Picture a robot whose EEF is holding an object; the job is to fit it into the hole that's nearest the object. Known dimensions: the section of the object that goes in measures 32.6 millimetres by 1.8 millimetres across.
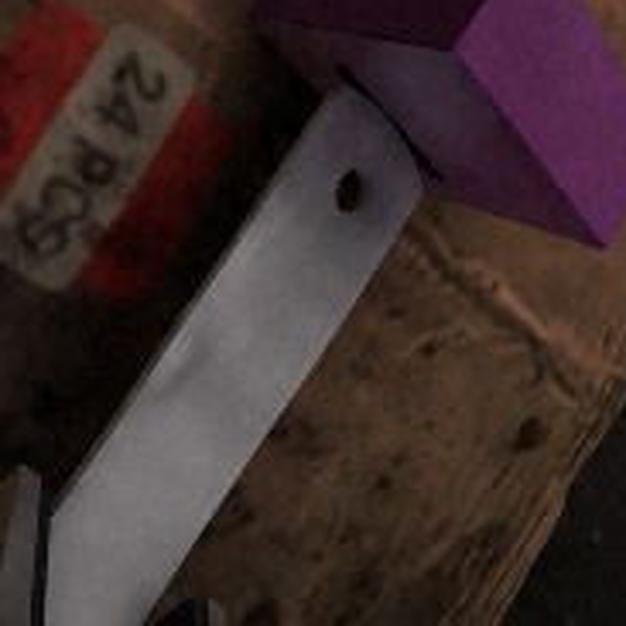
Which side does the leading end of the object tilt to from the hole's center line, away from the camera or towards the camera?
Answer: away
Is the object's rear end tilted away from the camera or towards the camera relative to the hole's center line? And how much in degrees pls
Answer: 5.3° towards
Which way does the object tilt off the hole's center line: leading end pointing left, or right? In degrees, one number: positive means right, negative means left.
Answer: -1.2
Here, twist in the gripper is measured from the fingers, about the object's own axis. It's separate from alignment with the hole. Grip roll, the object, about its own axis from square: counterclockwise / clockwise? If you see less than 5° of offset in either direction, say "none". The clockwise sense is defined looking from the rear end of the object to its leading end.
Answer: clockwise
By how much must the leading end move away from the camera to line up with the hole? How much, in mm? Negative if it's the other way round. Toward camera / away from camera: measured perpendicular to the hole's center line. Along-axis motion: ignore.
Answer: +2.4
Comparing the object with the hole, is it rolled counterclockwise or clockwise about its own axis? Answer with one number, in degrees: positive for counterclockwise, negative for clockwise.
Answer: -5.3
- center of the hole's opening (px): (391, 125)
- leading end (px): (392, 127)
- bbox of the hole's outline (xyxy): [329, 63, 448, 183]
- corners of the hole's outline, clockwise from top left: (329, 63), (346, 66), (448, 183), (431, 177)
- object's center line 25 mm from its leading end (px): (319, 237)
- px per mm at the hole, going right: 5.4
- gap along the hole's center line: 1.0 mm
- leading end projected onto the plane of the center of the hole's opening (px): (395, 123)
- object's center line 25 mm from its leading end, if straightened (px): (315, 238)
